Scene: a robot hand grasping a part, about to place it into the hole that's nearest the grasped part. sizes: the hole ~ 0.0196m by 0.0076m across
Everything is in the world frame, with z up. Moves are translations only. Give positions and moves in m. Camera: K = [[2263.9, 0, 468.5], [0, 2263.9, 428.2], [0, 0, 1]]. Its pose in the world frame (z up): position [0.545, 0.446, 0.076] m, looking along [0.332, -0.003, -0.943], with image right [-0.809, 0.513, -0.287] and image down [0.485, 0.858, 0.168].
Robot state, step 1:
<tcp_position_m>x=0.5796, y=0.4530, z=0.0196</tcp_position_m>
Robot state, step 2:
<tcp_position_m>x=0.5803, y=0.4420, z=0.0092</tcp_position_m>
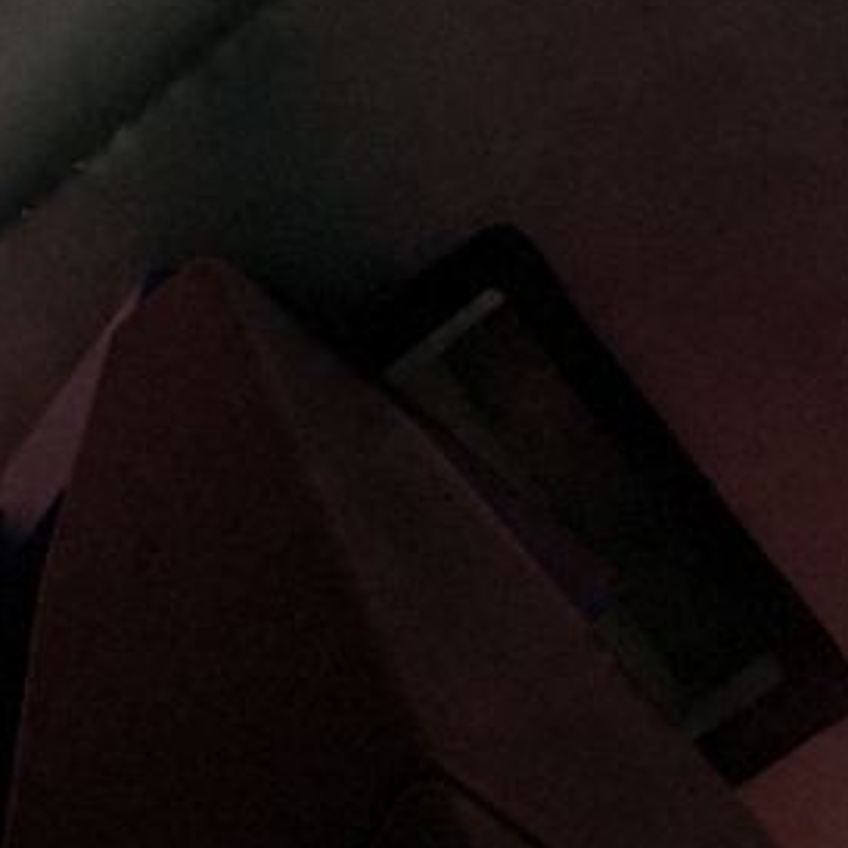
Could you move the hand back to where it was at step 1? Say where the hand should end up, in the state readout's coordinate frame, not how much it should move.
x=0.5796, y=0.4530, z=0.0196
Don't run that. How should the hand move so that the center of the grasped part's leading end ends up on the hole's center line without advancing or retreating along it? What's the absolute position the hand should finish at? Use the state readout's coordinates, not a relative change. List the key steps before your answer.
Now at x=0.5803, y=0.4420, z=0.0092
Move by x=-0.0047, y=0.0048, z=0.0000
x: 0.5803 - 0.0047 = 0.5756
y: 0.4420 + 0.0048 = 0.4468
z: 0.0092 + 0.0000 = 0.0092
Answer: x=0.5756, y=0.4468, z=0.0092
